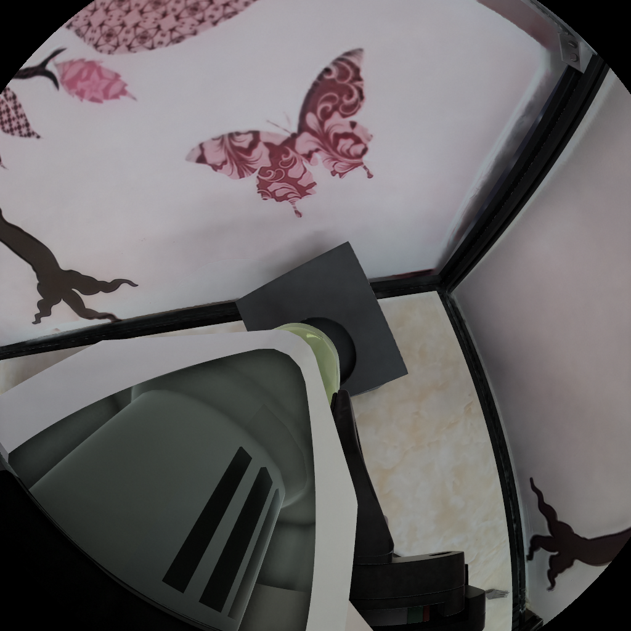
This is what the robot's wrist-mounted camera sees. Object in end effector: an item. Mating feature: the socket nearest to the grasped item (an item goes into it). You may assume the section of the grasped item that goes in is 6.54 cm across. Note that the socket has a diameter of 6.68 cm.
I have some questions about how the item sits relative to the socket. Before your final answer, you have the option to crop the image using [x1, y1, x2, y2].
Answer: [210, 240, 370, 400]
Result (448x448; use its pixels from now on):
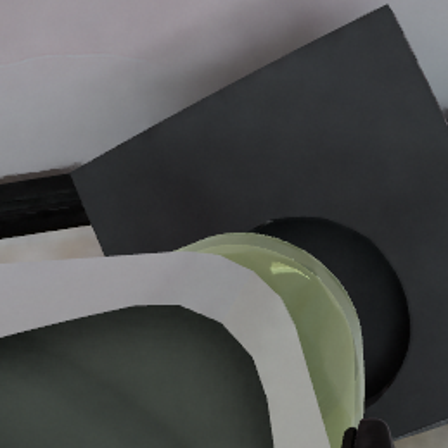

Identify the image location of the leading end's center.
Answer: (252, 336)

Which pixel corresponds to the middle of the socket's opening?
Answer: (302, 322)

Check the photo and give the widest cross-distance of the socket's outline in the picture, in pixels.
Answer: 214 px

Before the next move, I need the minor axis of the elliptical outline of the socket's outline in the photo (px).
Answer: 201 px

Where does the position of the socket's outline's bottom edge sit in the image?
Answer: (302, 423)

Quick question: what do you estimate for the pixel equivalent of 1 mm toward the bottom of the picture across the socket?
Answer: 3.1

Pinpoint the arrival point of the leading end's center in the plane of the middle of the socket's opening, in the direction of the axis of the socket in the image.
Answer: (279, 317)

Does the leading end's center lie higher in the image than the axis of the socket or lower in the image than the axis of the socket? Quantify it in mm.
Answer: Higher, 1.4 mm

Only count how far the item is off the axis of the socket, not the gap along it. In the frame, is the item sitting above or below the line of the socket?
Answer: Above

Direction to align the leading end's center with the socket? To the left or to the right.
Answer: Right

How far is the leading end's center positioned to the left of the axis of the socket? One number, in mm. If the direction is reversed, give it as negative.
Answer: 7.6

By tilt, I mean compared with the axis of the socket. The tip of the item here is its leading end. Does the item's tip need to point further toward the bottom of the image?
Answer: Yes

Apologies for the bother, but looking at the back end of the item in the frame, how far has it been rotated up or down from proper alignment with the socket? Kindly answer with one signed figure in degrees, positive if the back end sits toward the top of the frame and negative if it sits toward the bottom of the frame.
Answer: -11.7°
